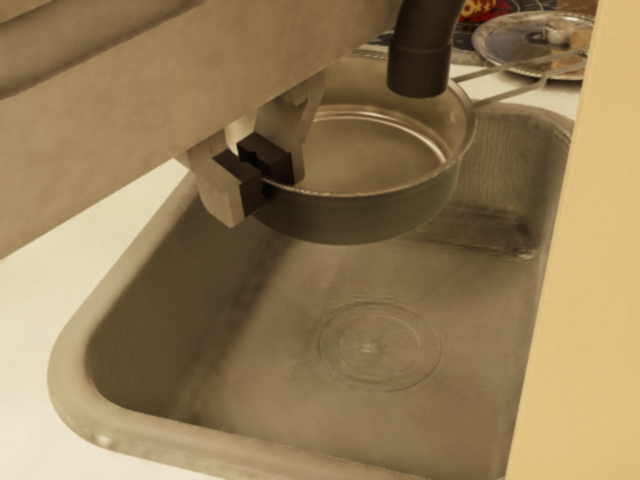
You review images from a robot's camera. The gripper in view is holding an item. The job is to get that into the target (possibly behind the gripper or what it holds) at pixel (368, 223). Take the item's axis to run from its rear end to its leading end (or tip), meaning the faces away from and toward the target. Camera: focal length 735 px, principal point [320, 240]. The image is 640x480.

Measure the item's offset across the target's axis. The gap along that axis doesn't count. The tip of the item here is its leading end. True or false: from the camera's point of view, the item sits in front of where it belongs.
False
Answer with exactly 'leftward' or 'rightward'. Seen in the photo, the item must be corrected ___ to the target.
rightward
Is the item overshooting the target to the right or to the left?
left
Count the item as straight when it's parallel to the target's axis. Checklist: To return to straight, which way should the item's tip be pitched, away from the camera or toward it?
The tip should be pitched 5° toward the camera.
